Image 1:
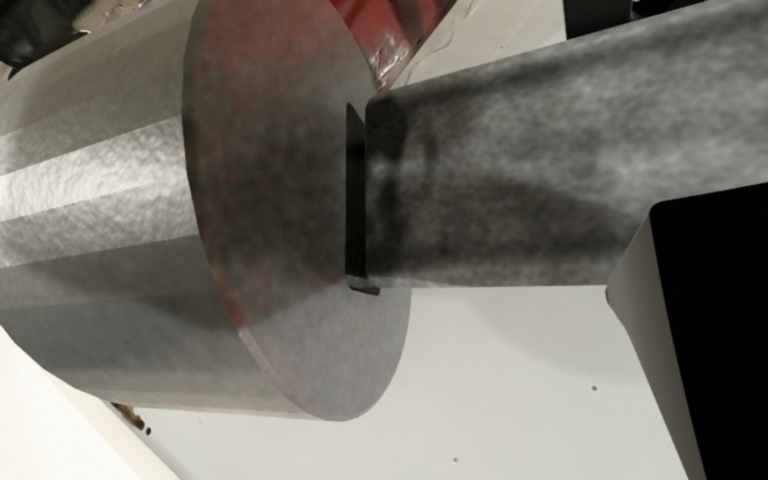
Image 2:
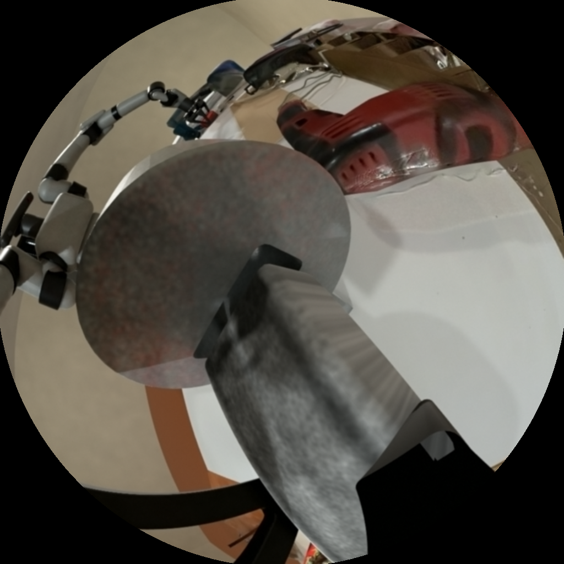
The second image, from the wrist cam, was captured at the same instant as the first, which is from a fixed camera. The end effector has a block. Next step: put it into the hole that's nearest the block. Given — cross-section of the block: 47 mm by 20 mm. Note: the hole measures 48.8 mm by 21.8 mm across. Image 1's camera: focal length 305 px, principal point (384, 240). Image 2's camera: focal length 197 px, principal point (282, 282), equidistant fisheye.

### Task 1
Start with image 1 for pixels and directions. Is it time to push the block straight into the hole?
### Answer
Not yet. Swing the block's tail end 4 degrees away from the camera, pivoting on its leading end. Twist it 7 degrees clockwise, as seen from its tail end. Then push it straight in.

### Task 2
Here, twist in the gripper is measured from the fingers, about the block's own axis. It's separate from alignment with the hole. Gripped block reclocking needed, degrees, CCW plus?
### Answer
-7°

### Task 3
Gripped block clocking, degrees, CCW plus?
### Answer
+7°
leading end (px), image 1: (378, 197)
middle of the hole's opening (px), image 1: (364, 200)
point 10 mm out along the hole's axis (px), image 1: (400, 194)
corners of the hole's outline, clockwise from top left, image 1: (346, 96), (376, 143), (380, 297), (345, 288)
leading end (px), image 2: (249, 322)
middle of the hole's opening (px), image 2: (244, 313)
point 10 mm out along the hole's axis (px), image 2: (259, 336)
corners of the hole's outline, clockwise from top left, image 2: (261, 240), (305, 262), (236, 355), (190, 359)
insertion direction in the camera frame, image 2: [-0.56, -0.60, 0.57]
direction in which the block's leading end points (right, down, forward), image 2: [-0.50, -0.64, 0.59]
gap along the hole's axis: 4.2 mm
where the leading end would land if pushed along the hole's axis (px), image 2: (243, 313)
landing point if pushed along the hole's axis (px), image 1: (363, 199)

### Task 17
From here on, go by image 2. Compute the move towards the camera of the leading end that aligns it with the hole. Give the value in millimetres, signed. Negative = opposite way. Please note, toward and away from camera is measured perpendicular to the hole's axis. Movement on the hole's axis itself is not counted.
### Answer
-0.4
